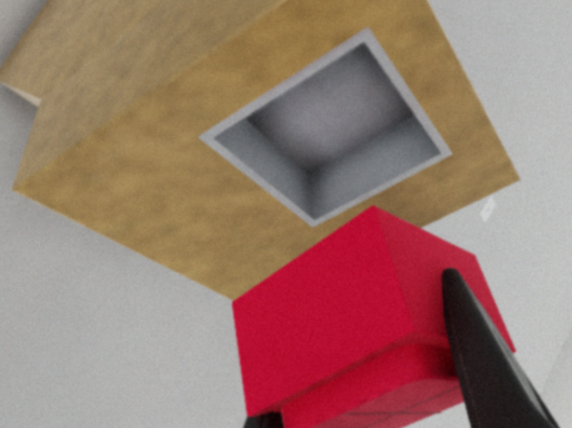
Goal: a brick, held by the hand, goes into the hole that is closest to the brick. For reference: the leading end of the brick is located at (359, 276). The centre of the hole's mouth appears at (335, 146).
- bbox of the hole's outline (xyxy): [212, 41, 441, 220]
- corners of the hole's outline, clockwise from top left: (212, 137), (363, 41), (441, 153), (314, 220)
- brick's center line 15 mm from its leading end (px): (382, 357)
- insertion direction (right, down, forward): [-0.17, -0.78, 0.60]
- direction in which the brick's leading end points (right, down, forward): [-0.25, -0.82, 0.51]
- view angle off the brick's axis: 65°
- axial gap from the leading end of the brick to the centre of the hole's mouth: 26 mm
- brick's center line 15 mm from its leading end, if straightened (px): (375, 355)
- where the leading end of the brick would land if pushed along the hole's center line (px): (338, 171)
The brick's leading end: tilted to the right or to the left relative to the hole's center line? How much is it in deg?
4° left
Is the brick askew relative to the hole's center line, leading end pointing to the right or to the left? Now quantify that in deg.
4° left
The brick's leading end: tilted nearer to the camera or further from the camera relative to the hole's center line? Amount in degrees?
6° nearer
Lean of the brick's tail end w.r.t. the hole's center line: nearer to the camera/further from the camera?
further
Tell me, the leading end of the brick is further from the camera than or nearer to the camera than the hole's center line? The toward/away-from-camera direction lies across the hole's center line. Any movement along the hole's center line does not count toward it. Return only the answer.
further
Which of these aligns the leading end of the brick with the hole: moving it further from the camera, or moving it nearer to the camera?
nearer
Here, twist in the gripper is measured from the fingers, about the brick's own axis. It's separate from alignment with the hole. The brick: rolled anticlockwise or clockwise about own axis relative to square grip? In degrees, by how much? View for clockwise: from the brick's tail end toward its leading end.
10° anticlockwise
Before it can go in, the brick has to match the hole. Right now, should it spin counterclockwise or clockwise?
clockwise
